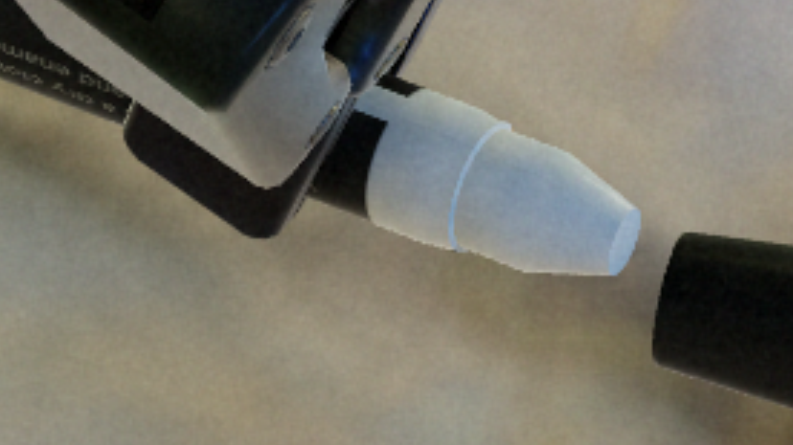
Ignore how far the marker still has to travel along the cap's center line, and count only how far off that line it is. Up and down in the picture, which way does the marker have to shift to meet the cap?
Down
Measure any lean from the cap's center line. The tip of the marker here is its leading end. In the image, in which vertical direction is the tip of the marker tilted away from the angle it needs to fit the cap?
Down
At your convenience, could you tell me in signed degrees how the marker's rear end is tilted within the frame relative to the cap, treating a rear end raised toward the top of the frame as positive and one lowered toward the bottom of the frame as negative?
+8°
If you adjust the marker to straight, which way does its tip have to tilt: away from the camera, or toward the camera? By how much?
Away from the camera, 6 degrees
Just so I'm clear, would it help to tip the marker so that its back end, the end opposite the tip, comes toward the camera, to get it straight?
Yes
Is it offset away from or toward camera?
Toward
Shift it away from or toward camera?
Away
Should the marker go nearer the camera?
No
